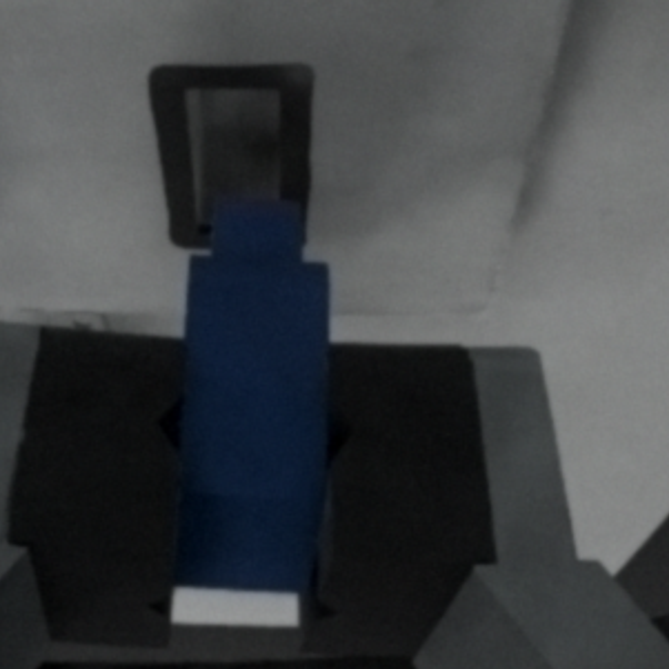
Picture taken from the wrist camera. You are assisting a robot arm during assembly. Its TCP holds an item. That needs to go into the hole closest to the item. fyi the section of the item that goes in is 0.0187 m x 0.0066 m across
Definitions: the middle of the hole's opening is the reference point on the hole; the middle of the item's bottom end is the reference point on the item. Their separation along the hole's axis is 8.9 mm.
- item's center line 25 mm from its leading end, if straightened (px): [238, 587]
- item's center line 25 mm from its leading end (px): [245, 527]
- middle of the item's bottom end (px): [247, 293]
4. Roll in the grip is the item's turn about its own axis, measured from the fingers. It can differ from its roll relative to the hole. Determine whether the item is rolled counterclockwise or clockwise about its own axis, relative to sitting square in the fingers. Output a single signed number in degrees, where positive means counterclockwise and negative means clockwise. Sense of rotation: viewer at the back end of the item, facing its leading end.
0
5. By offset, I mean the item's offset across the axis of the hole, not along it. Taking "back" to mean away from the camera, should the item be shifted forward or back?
forward
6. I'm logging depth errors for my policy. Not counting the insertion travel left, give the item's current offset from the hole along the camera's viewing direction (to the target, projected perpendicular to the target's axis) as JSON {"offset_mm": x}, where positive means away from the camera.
{"offset_mm": 5.3}
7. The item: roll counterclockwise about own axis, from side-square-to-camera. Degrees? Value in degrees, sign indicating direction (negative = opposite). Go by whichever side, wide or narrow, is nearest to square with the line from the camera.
-4
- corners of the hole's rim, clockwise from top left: [182, 88], [280, 88], [279, 234], [196, 234]
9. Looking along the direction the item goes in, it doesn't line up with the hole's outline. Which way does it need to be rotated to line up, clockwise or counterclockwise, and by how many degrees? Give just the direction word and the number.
counterclockwise 5
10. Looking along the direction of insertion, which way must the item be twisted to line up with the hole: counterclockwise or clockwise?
counterclockwise
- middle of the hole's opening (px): [235, 167]
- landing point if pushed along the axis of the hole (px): [250, 206]
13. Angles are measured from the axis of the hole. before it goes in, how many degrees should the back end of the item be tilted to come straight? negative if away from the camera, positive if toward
-20°
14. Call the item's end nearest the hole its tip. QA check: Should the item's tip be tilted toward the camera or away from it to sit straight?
The tip should be tilted 20° toward the camera.
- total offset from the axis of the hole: 5.5 mm
